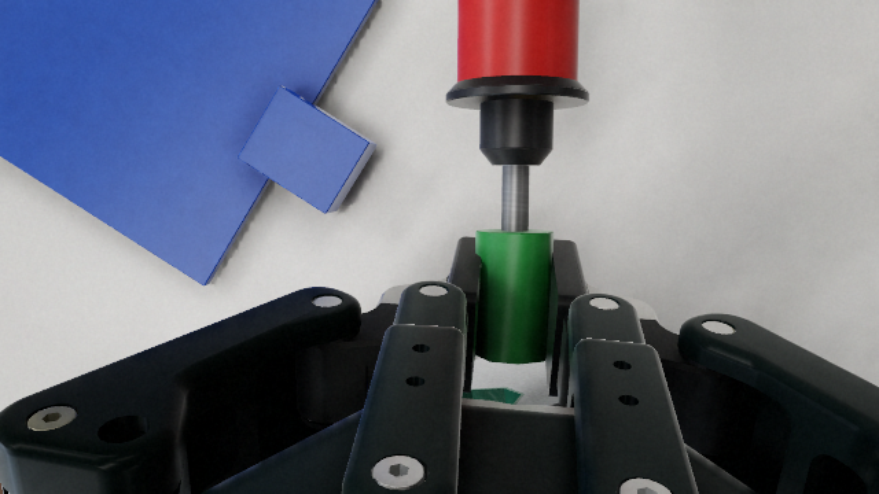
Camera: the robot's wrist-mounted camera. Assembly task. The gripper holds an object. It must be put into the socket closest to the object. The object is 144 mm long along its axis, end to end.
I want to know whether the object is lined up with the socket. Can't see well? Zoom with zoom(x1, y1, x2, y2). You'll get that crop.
zoom(360, 20, 780, 440)
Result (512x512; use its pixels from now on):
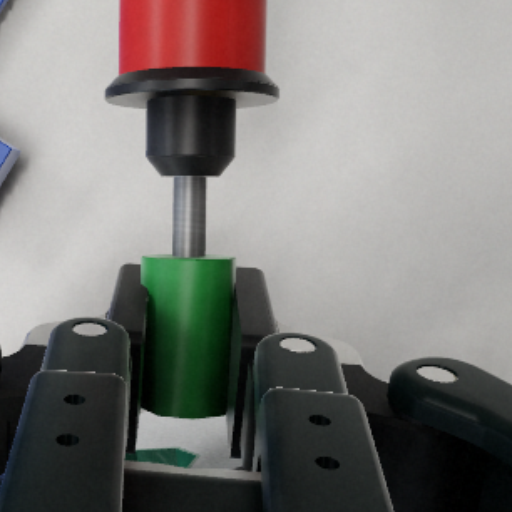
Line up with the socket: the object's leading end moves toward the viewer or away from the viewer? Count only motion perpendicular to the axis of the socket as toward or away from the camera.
away
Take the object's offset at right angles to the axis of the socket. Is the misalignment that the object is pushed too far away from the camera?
No
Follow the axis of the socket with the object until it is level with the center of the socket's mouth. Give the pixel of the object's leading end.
(195, 463)
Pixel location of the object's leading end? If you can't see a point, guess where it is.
(186, 408)
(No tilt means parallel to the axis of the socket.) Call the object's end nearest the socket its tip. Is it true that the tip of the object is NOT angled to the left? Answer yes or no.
no
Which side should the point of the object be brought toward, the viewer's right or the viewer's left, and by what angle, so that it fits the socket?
The viewer's right, 9°
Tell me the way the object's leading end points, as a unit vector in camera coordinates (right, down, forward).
[-0.01, 1.00, 0.08]
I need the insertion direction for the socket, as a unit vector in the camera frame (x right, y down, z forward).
[0.16, 0.99, 0.06]
